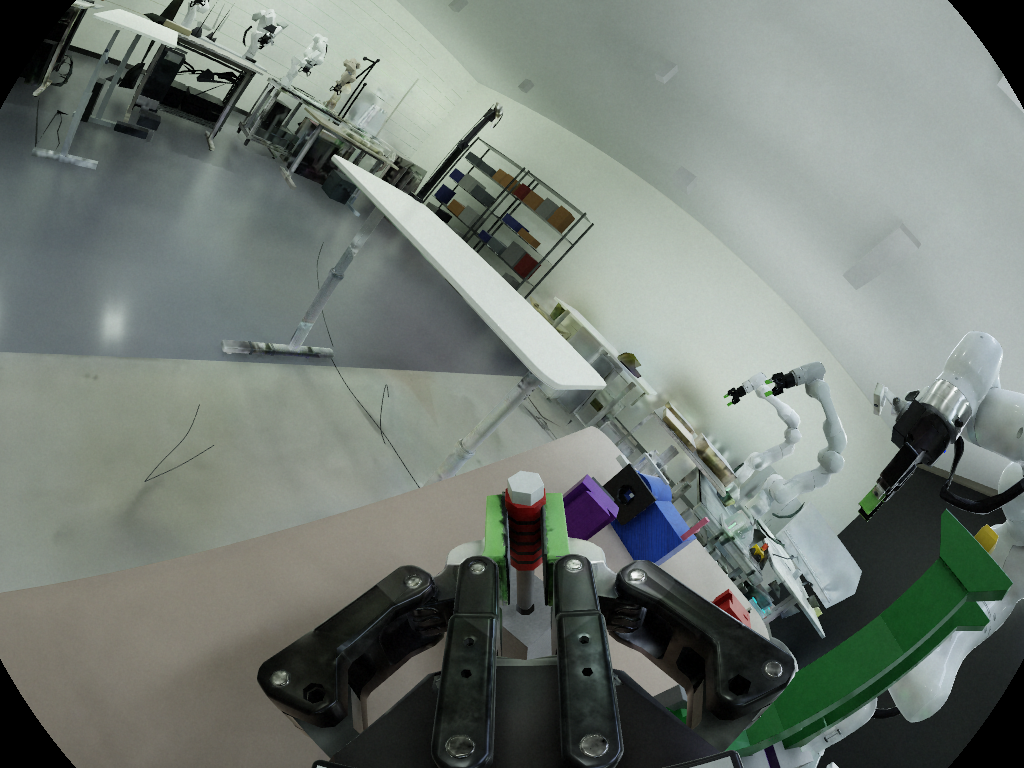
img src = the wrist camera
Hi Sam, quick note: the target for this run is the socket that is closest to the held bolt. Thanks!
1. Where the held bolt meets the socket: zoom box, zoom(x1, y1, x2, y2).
zoom(480, 560, 580, 660)
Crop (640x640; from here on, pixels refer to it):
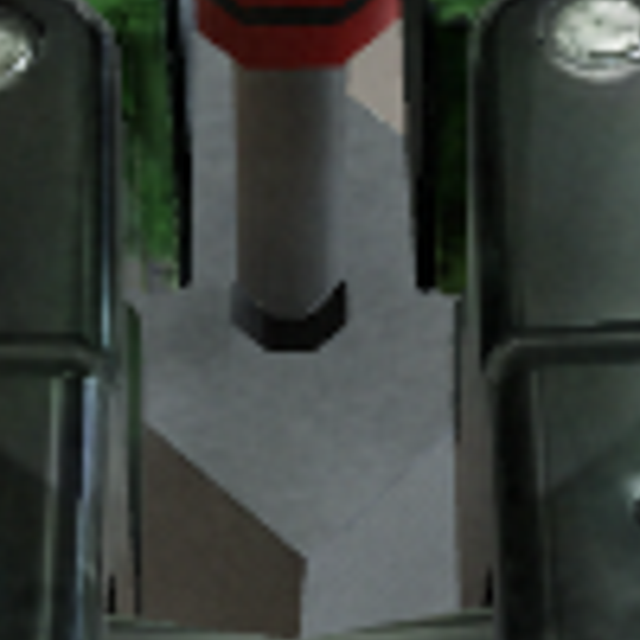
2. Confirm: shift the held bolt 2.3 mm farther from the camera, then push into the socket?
Not yet. Swing the held bolt's rear end 2° closer to the camera, pivoting on its leading end. Then make that move, and guide it straight in.
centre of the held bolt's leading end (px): (289, 295)
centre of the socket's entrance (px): (290, 303)
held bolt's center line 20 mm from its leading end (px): (290, 157)
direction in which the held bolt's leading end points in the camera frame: [0.02, 0.89, 0.45]
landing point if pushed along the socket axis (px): (287, 327)
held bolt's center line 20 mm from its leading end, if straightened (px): (295, 166)
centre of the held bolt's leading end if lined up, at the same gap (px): (292, 271)
